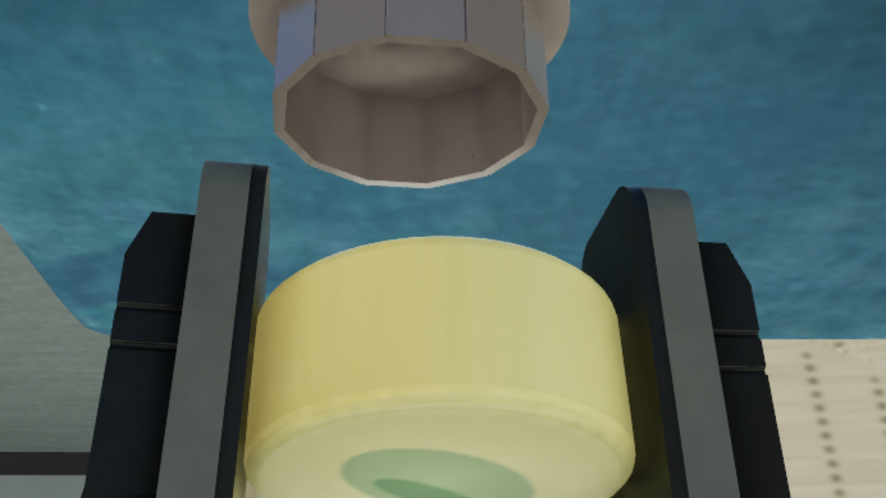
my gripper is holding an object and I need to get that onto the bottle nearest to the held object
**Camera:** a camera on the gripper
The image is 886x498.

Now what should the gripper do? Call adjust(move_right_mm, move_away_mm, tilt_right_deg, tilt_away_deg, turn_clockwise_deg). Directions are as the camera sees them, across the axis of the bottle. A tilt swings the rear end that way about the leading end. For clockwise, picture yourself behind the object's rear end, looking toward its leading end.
adjust(-3.1, -0.2, -1, 6, 0)
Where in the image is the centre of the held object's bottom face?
(436, 328)
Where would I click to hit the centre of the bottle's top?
(408, 120)
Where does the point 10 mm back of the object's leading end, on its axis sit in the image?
(438, 411)
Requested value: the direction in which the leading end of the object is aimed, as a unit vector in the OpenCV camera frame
[-0.02, -0.83, 0.56]
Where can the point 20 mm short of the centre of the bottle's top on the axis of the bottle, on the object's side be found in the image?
(408, 265)
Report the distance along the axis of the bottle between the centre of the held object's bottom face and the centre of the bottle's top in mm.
27.8 mm
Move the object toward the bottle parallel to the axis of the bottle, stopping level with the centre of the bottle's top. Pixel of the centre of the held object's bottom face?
(433, 121)
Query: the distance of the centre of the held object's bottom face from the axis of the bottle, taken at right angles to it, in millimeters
3.1
